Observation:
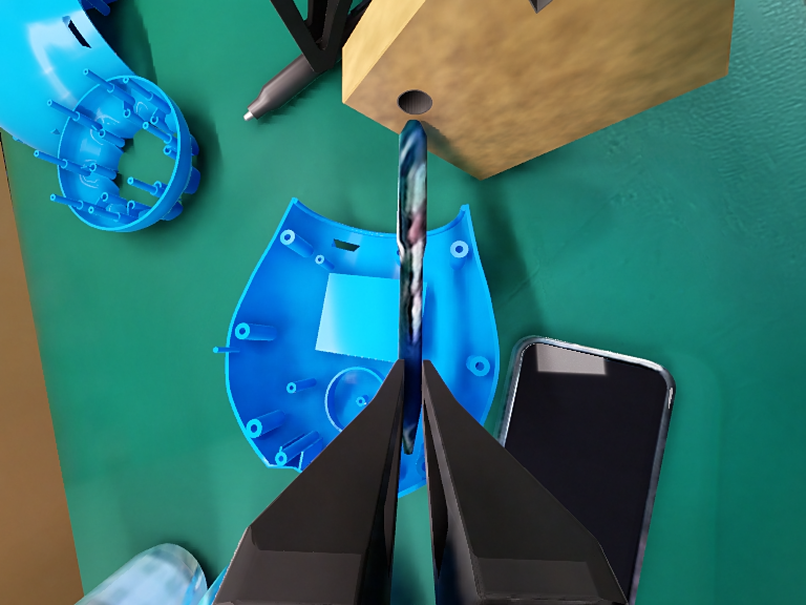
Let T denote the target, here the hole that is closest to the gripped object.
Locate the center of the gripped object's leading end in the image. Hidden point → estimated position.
[413, 122]
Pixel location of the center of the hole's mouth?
[414, 102]
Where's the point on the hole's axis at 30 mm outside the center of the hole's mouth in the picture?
[414, 178]
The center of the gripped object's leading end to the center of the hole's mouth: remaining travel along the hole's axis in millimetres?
2 mm
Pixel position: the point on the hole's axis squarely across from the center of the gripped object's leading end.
[414, 107]
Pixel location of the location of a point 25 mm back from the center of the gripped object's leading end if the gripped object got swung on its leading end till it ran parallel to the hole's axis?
[413, 180]
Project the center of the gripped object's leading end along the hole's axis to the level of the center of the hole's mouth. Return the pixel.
[413, 118]
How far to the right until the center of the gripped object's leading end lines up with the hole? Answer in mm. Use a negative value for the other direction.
0
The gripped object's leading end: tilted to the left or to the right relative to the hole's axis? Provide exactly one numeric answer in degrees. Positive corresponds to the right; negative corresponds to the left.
1
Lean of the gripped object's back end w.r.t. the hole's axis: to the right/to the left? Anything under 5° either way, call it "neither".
neither
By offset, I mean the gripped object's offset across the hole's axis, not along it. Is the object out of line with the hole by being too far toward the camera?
No
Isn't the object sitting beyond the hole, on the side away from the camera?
Yes
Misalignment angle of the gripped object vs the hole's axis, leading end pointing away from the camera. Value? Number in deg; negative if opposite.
-3
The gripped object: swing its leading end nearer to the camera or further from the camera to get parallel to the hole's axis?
Further
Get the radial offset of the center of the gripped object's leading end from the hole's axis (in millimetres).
8
